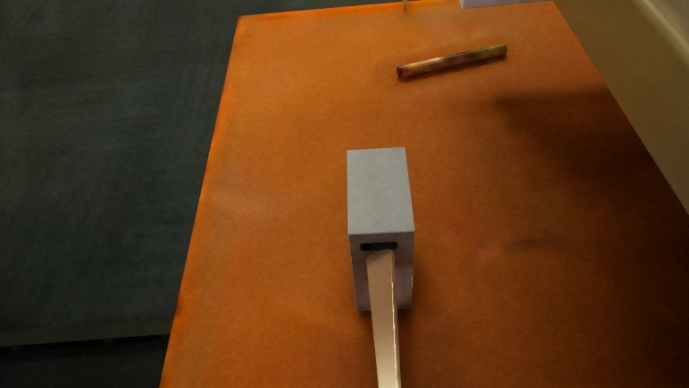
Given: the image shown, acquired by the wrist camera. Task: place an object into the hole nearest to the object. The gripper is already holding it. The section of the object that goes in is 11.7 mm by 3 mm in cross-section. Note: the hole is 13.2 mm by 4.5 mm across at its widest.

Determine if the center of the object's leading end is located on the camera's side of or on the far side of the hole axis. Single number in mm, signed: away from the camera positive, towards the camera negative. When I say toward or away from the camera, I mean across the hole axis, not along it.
0.3
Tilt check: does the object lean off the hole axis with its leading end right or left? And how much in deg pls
0.6 degrees left
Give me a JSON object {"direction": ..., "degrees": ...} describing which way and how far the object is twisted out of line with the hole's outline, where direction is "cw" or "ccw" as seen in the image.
{"direction": "ccw", "degrees": 23.5}
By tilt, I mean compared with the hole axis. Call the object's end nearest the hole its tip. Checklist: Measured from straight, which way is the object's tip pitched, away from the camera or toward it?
The tip is pitched 11.6° away from the camera.
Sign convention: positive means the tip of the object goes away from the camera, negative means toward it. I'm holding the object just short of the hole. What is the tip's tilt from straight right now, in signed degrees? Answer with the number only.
11.6
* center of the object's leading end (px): [379, 253]
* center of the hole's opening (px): [378, 246]
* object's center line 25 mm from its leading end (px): [383, 300]
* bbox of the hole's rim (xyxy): [362, 242, 395, 250]
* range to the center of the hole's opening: 21.0 cm
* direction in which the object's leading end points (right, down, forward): [0.00, -0.60, 0.80]
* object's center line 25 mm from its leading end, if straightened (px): [383, 308]
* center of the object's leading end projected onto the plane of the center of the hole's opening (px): [379, 246]
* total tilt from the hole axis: 11.6 degrees
